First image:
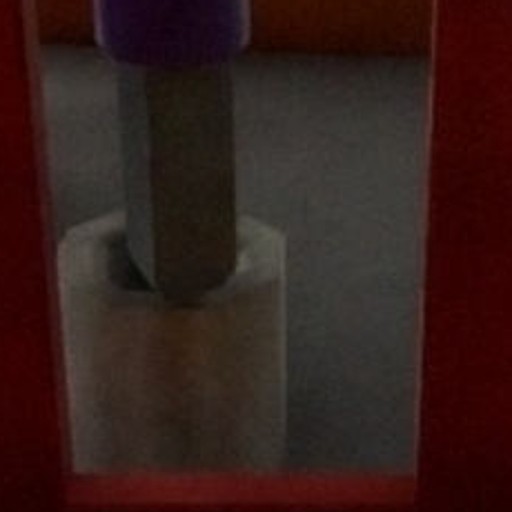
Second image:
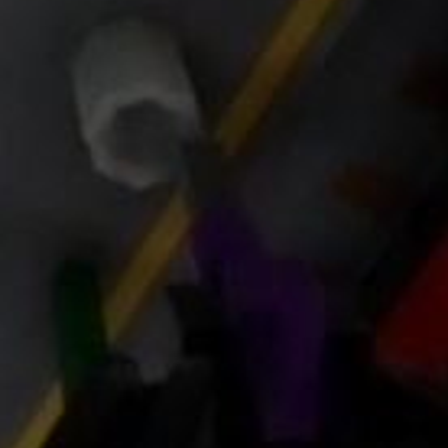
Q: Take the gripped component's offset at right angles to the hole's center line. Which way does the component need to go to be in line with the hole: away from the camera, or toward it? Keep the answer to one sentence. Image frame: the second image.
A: It needs to go toward the camera.
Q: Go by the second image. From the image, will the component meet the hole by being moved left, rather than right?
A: Yes
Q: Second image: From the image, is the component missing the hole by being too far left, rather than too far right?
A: No
